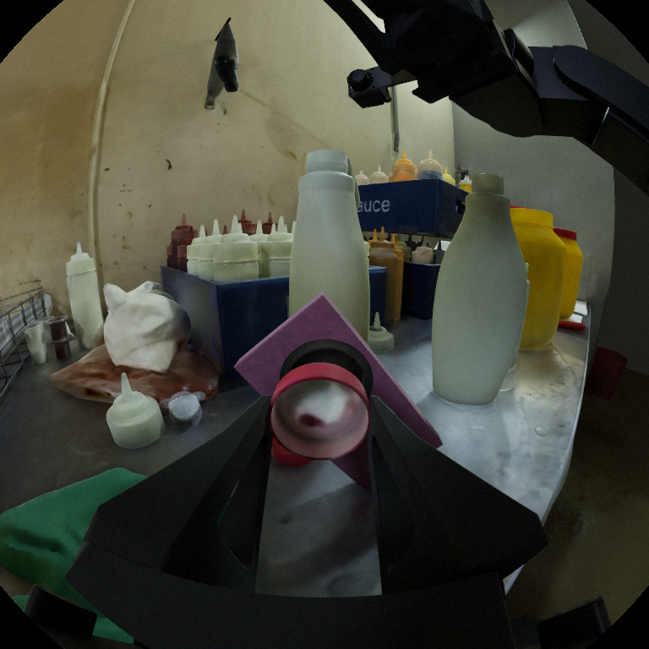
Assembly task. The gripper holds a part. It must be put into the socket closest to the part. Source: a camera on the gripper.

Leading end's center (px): (320, 402)
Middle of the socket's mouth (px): (326, 383)
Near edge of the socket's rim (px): (328, 348)
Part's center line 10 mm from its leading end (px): (319, 416)
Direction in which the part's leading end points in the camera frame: [0.00, -0.28, 0.96]
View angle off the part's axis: 32 degrees
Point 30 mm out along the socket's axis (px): (324, 416)
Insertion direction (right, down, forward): [0.02, -0.29, 0.96]
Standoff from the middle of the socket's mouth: 3.30 cm
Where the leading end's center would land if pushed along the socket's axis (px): (322, 367)
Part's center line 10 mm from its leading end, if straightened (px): (319, 416)
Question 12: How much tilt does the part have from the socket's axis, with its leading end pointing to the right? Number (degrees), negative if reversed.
-1
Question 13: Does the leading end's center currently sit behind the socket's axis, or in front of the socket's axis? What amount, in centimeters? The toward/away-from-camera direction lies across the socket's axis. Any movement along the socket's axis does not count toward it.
0.90 cm in front
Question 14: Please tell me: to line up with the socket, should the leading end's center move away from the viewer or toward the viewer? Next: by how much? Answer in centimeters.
0.90 cm away
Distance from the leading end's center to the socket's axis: 0.93 cm
